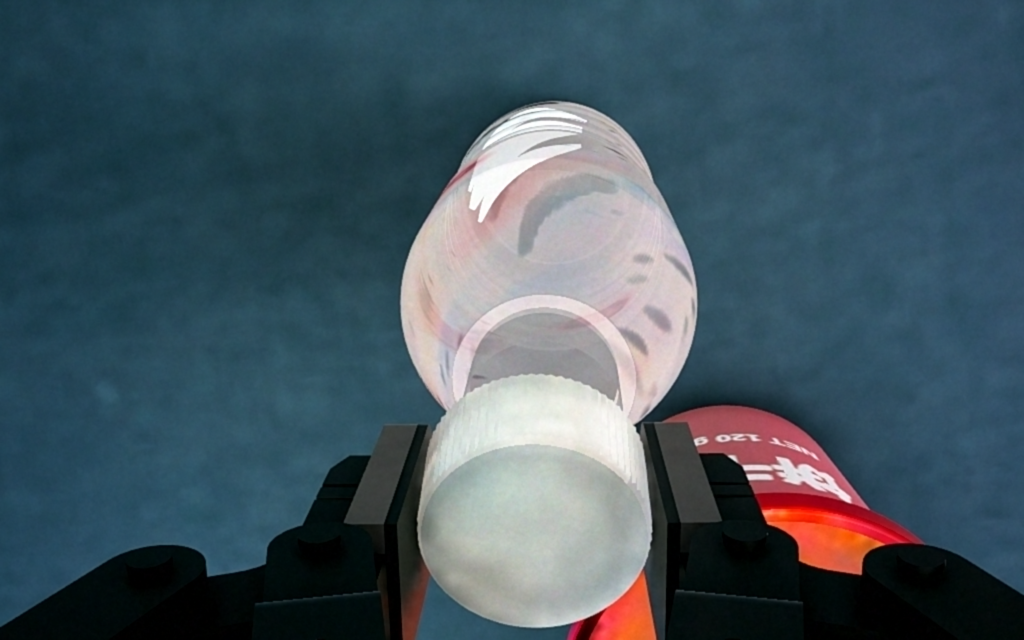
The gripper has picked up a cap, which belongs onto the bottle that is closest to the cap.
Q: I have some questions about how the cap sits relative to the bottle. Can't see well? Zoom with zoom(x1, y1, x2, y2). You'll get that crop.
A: zoom(360, 180, 780, 600)
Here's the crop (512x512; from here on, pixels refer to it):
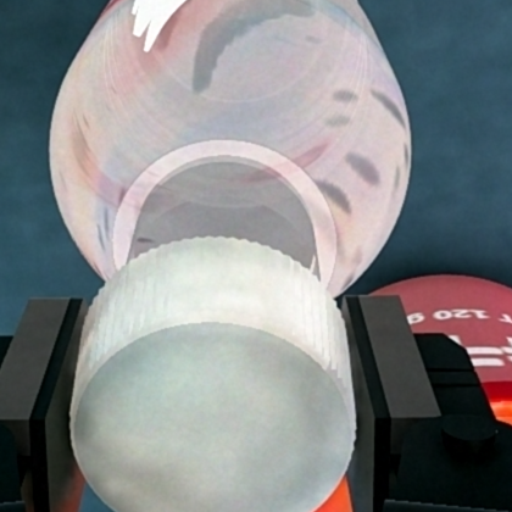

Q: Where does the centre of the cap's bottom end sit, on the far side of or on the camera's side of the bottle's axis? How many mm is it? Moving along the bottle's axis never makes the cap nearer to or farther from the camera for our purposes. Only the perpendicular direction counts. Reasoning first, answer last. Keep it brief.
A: Leading end at (214, 350), bottle at (223, 250)
Gap along the axis ≈ 28.7 mm
Pushed straight on, it lands at (219, 271)
Its miss has a component of 21.2 px away from the camera
Scale that way ≈ 6.65 px/mm
Offset = 21.2 / 6.65 = 3.2 mm
Answer: 3.2 mm to the far side

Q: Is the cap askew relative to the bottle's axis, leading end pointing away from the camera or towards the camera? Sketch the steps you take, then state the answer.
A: If it were straight, the cap would be seen about 23° from end-on
It's seen about 34° from end-on
Its tail end leans 34 - 23 = 11° away from the camera, so its leading end points towards the camera
Answer: towards

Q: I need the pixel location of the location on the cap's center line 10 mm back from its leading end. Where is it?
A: (213, 399)

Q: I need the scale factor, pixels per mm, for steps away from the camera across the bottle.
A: 6.7

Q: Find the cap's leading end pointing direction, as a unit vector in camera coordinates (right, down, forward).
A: [0.03, -0.45, 0.89]

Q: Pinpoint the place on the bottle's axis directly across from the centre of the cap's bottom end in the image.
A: (219, 327)

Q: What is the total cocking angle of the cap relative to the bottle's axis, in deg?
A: 11
